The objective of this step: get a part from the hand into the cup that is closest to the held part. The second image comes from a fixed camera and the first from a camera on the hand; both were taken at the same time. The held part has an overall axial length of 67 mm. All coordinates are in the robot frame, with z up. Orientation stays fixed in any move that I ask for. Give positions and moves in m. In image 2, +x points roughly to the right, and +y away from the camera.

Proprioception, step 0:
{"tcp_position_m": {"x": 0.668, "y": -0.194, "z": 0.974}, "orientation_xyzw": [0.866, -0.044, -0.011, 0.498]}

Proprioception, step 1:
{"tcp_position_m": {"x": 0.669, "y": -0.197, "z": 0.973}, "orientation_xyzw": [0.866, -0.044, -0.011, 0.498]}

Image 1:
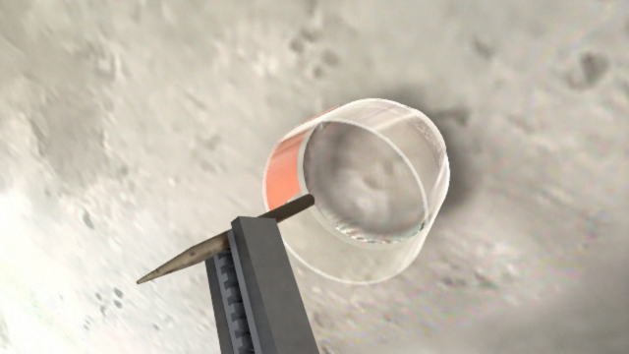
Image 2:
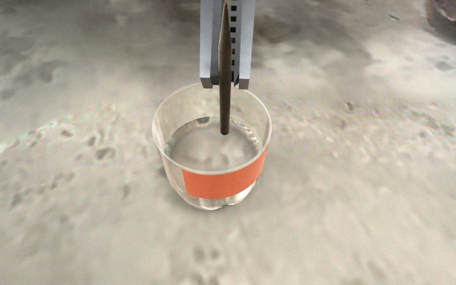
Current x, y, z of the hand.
{"x": 0.669, "y": -0.197, "z": 0.973}
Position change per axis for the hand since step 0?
{"x": 0.001, "y": -0.003, "z": -0.001}
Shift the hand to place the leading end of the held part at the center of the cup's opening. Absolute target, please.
{"x": 0.663, "y": -0.189, "z": 0.971}
